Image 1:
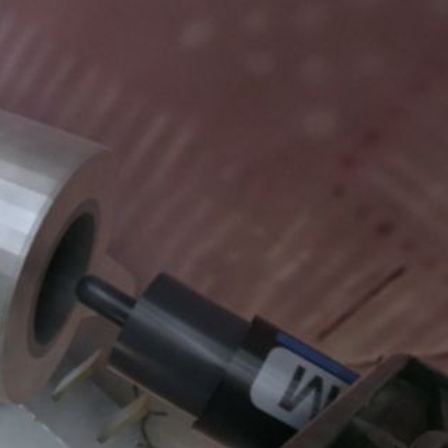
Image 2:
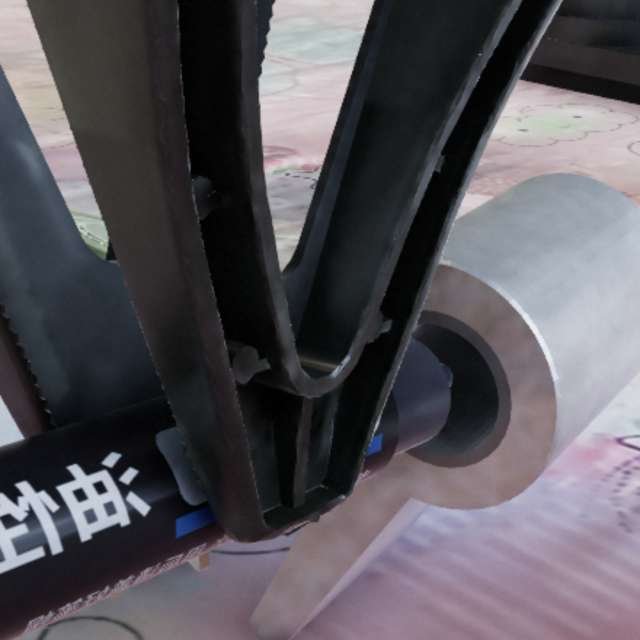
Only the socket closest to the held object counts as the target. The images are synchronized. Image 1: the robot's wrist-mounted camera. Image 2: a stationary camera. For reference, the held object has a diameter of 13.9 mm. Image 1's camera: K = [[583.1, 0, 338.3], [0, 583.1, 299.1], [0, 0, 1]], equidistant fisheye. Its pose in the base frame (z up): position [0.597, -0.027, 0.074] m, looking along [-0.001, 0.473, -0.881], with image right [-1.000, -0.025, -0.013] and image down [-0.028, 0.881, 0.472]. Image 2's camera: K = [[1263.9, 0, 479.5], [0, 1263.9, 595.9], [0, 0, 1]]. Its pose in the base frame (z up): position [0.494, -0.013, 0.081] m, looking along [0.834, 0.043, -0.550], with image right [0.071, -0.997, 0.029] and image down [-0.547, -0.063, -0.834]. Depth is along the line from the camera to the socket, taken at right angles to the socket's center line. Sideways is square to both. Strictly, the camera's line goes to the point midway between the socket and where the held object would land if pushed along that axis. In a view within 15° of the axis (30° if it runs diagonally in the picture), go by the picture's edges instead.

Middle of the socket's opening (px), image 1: [65, 278]
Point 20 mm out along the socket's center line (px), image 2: [347, 461]

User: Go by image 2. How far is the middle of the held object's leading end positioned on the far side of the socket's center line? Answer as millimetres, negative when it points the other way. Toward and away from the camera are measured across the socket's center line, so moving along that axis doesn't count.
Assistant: -4.4

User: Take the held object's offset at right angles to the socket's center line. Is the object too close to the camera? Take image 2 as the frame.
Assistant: Yes.
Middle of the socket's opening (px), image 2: [435, 391]
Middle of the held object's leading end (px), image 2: [445, 374]
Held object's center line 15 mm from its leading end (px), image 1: [197, 355]
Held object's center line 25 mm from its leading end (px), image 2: [299, 430]
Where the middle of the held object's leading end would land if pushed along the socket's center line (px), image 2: [456, 366]

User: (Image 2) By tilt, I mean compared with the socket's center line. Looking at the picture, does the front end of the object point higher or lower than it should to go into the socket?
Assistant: lower

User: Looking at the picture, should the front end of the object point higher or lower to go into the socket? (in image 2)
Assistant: higher

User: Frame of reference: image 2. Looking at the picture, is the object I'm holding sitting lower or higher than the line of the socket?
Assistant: higher
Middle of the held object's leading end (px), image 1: [77, 282]

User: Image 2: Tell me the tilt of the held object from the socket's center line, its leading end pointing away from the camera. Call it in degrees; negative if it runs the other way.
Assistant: -1.0

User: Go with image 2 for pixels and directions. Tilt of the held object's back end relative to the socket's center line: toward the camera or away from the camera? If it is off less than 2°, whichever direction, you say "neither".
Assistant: neither
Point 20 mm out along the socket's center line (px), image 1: [228, 341]
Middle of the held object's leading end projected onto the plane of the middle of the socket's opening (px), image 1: [55, 273]
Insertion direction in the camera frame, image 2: [0.43, -0.49, 0.76]
